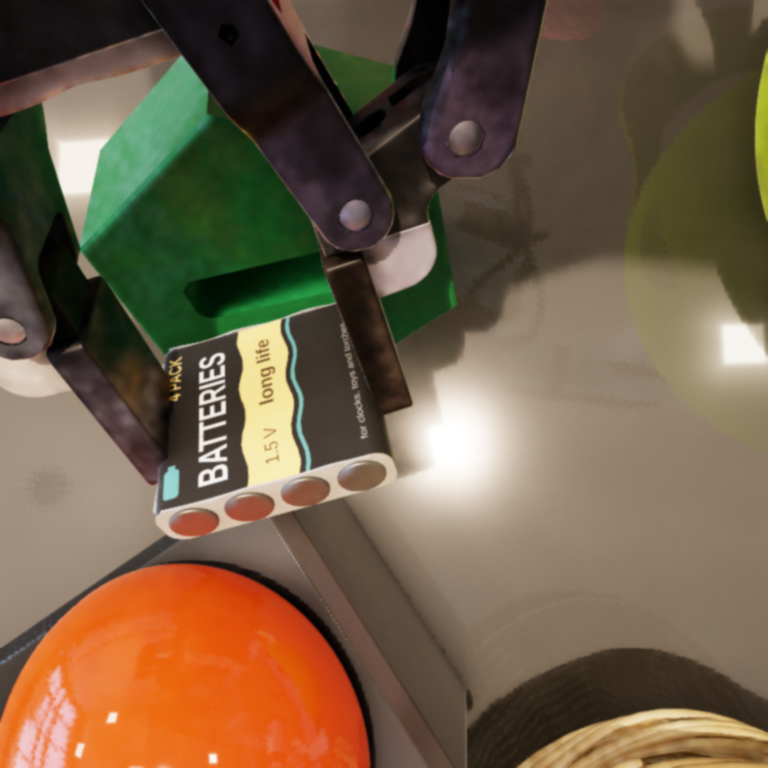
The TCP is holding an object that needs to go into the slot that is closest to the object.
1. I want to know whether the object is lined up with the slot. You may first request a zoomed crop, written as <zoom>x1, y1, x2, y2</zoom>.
<zoom>20, 180, 460, 620</zoom>
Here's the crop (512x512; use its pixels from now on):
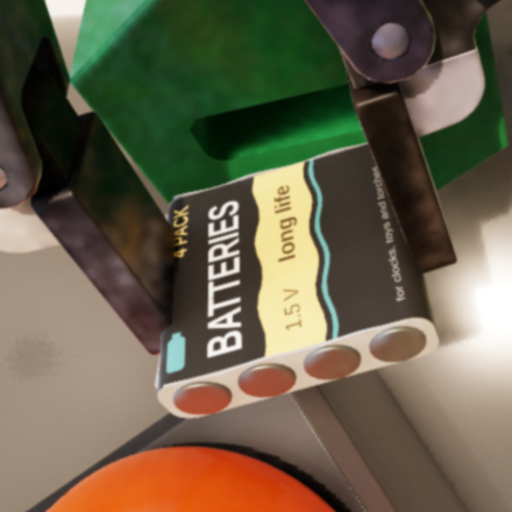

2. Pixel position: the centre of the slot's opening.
(308, 118)

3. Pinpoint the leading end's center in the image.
(283, 185)

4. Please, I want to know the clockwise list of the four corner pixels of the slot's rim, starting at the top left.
(183, 121), (415, 67), (429, 114), (212, 163)

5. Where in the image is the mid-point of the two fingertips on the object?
(298, 286)

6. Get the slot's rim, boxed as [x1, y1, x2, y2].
[183, 67, 429, 163]

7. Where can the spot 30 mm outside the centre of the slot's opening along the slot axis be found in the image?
(313, 239)

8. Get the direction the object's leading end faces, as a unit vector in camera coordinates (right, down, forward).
[-0.18, -0.74, 0.65]

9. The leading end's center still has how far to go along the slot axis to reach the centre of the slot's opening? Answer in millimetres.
14.0 mm

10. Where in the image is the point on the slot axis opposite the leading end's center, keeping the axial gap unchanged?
(310, 171)

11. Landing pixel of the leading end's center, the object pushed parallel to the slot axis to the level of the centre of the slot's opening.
(283, 131)

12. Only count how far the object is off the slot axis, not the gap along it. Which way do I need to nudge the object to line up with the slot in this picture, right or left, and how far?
Right, 5.2 mm

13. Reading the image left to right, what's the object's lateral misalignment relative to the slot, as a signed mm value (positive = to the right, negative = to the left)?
-5.2 mm

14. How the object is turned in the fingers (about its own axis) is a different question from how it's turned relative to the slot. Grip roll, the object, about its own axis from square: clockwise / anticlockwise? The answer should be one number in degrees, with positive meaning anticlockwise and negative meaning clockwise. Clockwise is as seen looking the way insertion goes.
0

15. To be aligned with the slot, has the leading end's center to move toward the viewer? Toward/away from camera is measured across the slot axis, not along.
Yes

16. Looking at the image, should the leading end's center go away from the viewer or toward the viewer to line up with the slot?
Toward

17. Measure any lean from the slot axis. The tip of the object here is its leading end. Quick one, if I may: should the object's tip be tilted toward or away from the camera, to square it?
Toward

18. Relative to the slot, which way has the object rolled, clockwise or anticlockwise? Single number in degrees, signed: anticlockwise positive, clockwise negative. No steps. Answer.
0
